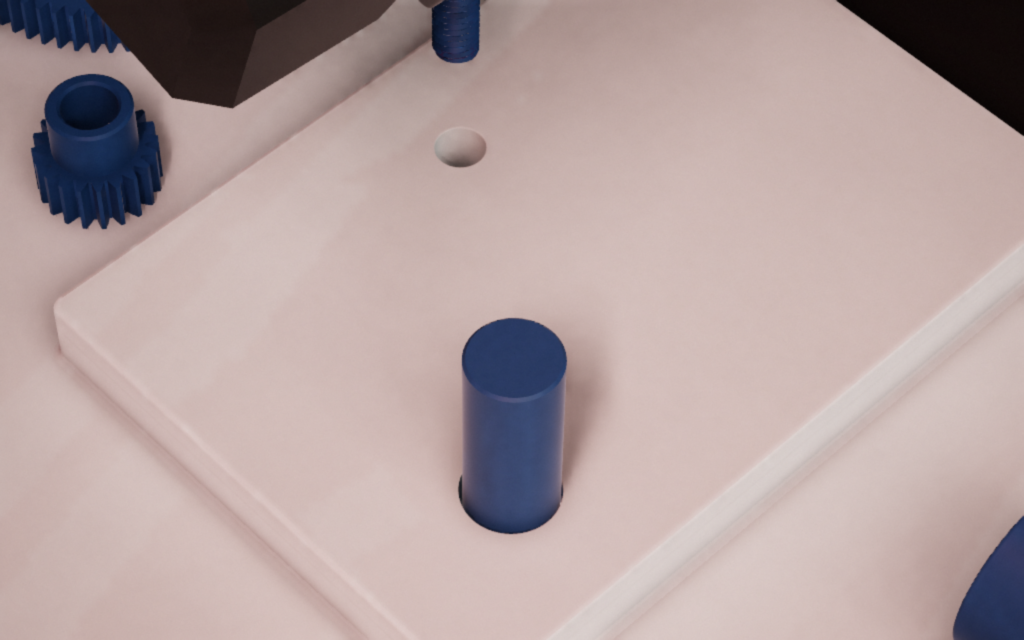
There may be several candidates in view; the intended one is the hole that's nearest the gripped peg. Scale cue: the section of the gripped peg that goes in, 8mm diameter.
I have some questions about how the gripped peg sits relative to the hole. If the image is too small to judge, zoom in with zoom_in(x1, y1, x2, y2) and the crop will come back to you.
zoom_in(320, 0, 560, 240)
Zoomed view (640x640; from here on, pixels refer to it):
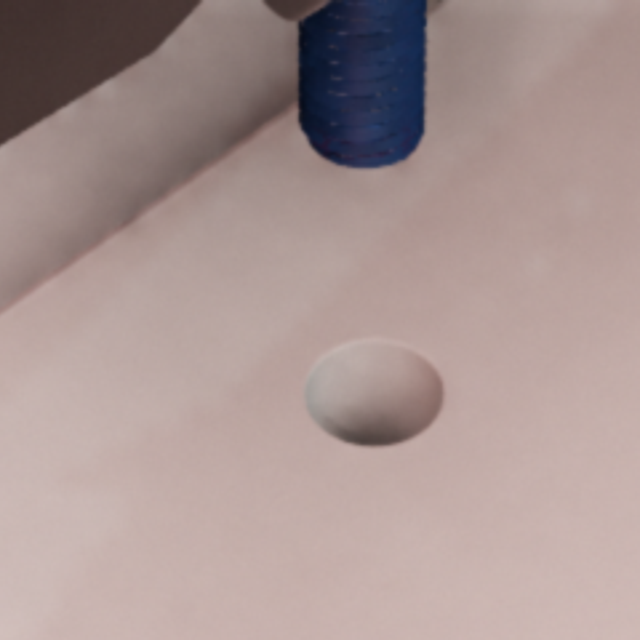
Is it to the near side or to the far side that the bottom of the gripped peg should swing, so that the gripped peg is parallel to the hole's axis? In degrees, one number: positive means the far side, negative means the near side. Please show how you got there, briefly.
Bottom at (361, 127)
10 mm back along its center line: (362, 8)
If it were straight, that would be at (361, 20)
The difference has a component of 11.7 px to the far side
At about 11.67 px/mm, that's 11.7 / 11.67 = 1.0 mm
Its upper end leans asin(1.0 / 10) = 6° that way, so its bottom points to the near side
=> +6
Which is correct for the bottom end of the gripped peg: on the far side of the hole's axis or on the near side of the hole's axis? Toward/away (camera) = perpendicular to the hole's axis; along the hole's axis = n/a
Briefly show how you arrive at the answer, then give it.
Bottom at (361, 127), hole at (374, 391)
Gap along the axis ≈ 24.1 mm
Pushed straight in, it lands at (363, 371)
Its miss has a component of 20.0 px to the far side
Scale that way ≈ 11.51 px/mm
Offset = 20.0 / 11.51 = 1.7 mm
=> far side
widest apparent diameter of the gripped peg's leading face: 126 px
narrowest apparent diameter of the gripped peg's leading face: 84 px
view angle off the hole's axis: 40°
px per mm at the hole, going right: 15.1
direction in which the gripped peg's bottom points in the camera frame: [-0.02, 0.68, 0.73]
